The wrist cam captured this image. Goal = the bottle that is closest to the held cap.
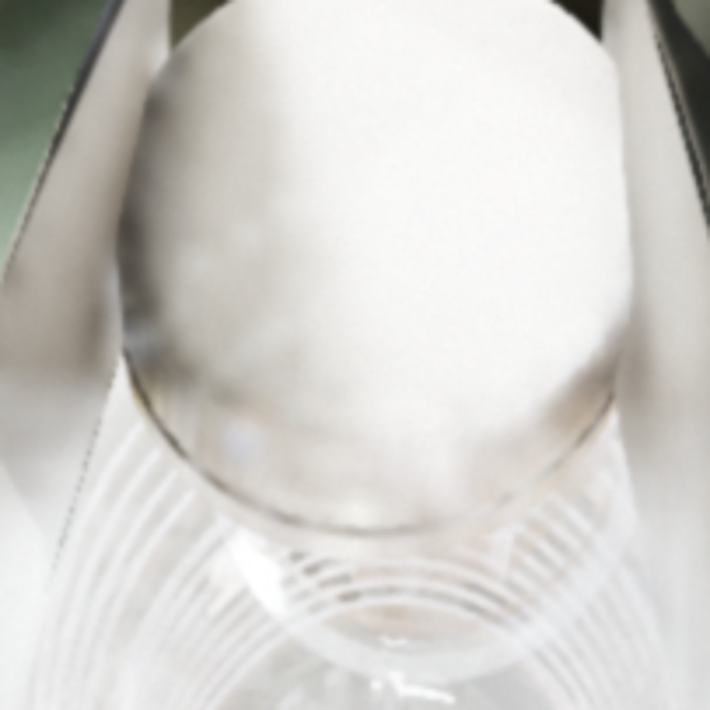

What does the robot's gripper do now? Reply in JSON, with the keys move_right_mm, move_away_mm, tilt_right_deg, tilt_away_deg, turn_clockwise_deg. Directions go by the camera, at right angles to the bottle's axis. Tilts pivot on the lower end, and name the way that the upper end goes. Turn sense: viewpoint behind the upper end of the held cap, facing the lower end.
{"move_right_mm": 3.5, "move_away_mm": 2.1, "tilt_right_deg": 0, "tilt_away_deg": -5, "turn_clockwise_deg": 0}
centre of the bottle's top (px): [439, 342]
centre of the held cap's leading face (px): [385, 280]
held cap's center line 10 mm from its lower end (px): [389, 176]
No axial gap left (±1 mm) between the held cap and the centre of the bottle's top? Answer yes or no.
no
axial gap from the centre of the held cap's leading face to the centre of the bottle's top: 12.9 mm
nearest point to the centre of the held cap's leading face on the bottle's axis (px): [449, 245]
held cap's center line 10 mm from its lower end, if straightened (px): [388, 191]
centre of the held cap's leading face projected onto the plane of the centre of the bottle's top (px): [380, 375]
